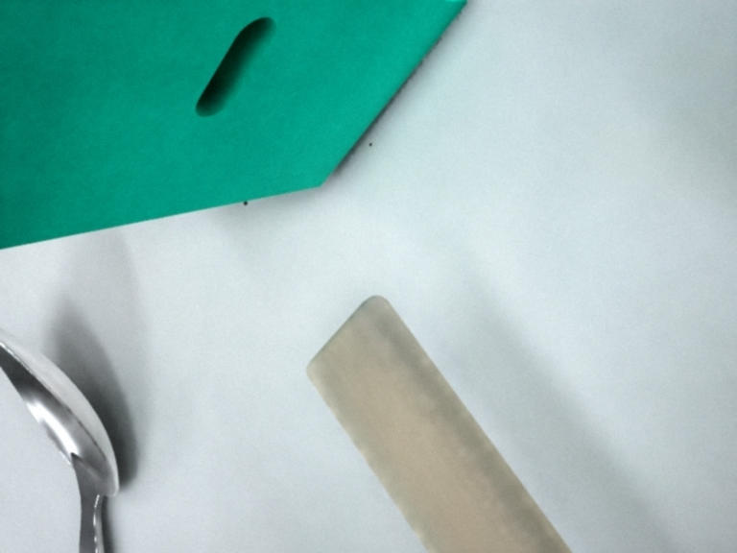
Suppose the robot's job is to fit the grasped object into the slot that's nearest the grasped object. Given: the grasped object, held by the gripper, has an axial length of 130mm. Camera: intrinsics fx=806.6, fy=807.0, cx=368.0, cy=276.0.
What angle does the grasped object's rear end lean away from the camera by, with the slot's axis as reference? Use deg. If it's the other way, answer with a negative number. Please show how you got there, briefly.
Leading end at [340, 330]
20 mm back along its center line: [453, 491]
If it were straight, that would be at [453, 491]
The difference has a component of 0.7 px nearer to the camera
At about 0.58 px/mm, that's 0.7 / 0.58 = 1.2 mm
Its rear end leans asin(1.2 / 20) = 3° that way, so its leading end points further from the camera
So: -3
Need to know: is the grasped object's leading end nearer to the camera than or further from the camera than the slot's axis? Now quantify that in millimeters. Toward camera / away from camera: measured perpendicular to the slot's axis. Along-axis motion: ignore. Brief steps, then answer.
Leading end at [340, 330], slot at [235, 69]
Gap along the axis ≈ 29.3 mm
Pushed straight in, it lands at [194, 124]
Its miss has a component of 21.3 px further from the camera
Scale that way ≈ 4.64 px/mm
Offset = 21.3 / 4.64 = 4.6 mm
So: 4.6 mm further
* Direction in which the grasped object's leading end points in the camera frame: [-0.57, -0.77, 0.29]
